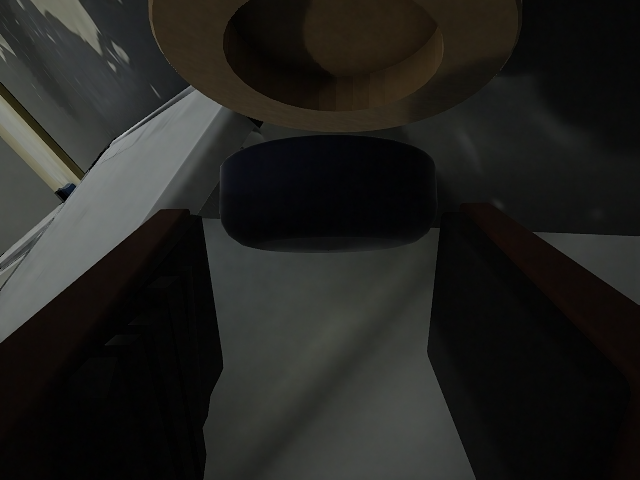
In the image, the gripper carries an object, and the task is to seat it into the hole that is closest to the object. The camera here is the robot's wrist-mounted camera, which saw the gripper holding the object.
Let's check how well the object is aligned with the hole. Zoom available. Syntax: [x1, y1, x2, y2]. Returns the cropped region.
[100, 0, 480, 380]
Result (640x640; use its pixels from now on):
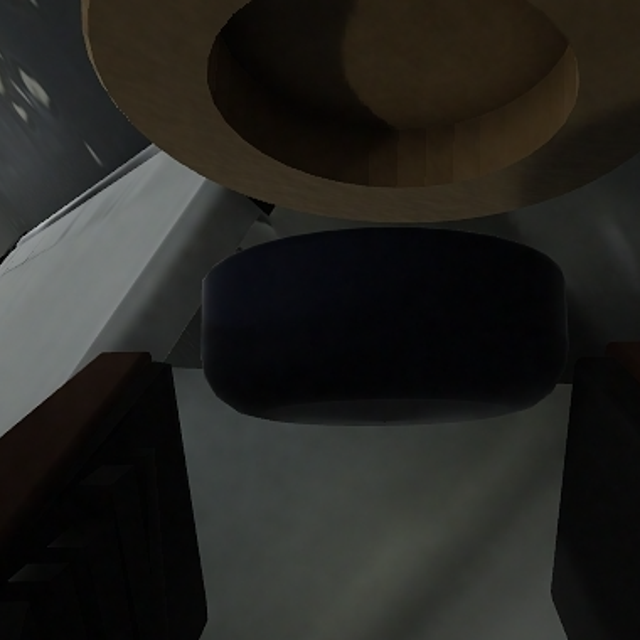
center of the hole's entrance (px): (391, 103)
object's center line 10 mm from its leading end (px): (384, 390)
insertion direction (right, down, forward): [0.04, -0.98, 0.17]
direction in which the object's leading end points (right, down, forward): [-0.02, -0.99, 0.12]
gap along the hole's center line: 18.2 mm
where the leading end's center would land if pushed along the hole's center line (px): (389, 114)
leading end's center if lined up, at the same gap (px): (384, 281)

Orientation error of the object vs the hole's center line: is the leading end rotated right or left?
left

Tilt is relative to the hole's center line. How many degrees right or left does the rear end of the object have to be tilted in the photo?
3° left.

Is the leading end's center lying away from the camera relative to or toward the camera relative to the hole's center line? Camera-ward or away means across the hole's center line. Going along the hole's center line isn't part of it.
away

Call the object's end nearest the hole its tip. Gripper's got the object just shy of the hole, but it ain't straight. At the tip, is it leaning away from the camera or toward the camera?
Toward
